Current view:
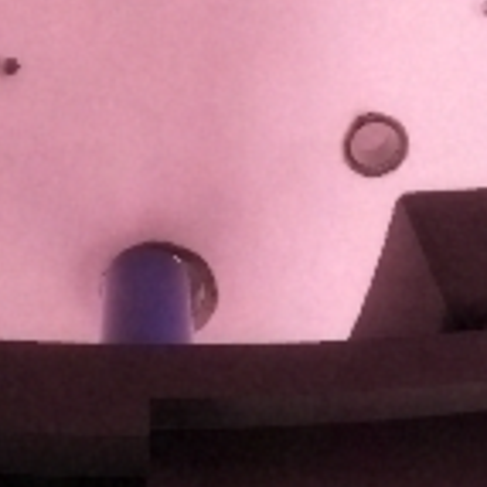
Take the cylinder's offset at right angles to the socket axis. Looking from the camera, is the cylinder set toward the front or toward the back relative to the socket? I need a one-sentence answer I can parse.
It is set toward the front.
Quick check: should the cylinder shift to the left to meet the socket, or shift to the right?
It should shift to the right.
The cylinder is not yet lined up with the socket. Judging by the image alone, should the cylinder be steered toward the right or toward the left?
Toward the right
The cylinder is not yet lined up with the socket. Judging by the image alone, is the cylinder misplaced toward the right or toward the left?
Toward the left
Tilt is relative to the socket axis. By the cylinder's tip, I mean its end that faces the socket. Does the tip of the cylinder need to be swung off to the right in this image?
Yes.
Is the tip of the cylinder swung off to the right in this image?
No.
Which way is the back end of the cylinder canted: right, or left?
It's canted right.
